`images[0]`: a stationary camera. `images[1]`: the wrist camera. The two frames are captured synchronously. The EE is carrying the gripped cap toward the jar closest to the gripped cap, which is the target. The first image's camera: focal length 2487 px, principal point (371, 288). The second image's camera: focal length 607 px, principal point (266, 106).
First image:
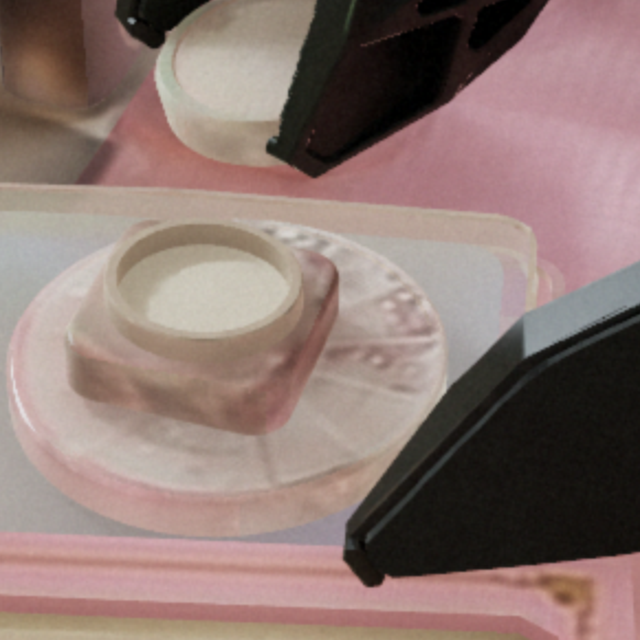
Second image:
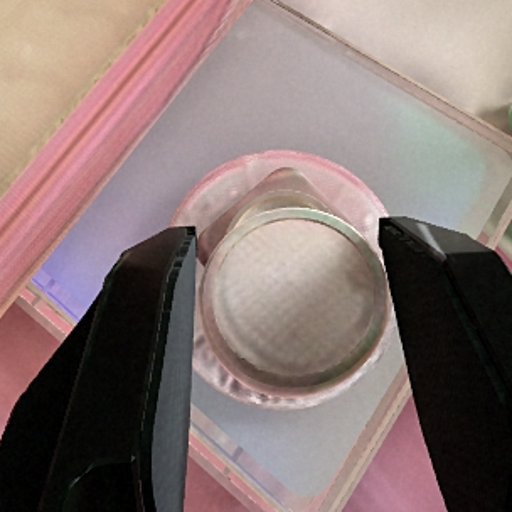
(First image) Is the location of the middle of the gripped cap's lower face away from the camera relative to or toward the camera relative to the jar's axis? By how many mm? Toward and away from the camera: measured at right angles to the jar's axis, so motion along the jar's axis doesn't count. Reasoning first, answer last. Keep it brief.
Leading end at (284, 89), jar at (202, 276)
Gap along the axis ≈ 23.4 mm
Pushed straight on, it lands at (286, 236)
Its miss has a component of 37.0 px away from the camera
Scale that way ≈ 4.74 px/mm
Offset = 37.0 / 4.74 = 7.8 mm
Answer: 7.8 mm away
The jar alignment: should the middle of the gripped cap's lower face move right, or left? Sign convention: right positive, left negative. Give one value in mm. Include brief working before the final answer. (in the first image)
Leading end at (284, 89), jar at (202, 276)
Gap along the axis ≈ 23.4 mm
Pushed straight on, it lands at (286, 236)
Its miss has a component of 85.6 px right
Scale that way ≈ 7.69 px/mm
Offset = 85.6 / 7.69 = 11.1 mm
Answer: -11.1
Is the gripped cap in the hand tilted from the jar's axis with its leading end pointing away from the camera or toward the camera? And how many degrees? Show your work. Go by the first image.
If it were straight, the gripped cap would be seen about 56° from end-on
It's seen about 53° from end-on
Its upper end leans 56 - 53 = 3° toward the camera, so its leading end points away from the camera
Answer: 3 degrees away
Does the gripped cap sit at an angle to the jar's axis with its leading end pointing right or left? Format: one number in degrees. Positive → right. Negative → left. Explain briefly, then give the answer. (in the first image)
Leading end at (284, 89)
10 mm back along its center line: (268, 25)
If it were straight, that would be at (283, 21)
The difference has a component of 14.9 px left
At about 8.14 px/mm, that's 14.9 / 8.14 = 1.8 mm
Its upper end leans asin(1.8 / 10) = 10° that way, so its leading end points right
Answer: 10
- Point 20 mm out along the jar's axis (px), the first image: (196, 149)
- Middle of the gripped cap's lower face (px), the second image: (292, 302)
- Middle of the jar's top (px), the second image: (282, 245)
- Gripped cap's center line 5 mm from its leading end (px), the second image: (294, 294)
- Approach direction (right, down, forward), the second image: [0.03, 0.38, 0.92]
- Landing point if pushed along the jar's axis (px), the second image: (291, 312)
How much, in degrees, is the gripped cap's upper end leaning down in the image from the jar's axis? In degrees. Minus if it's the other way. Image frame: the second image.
-11
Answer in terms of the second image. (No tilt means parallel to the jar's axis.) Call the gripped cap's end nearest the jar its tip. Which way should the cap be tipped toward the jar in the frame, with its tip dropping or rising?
rising
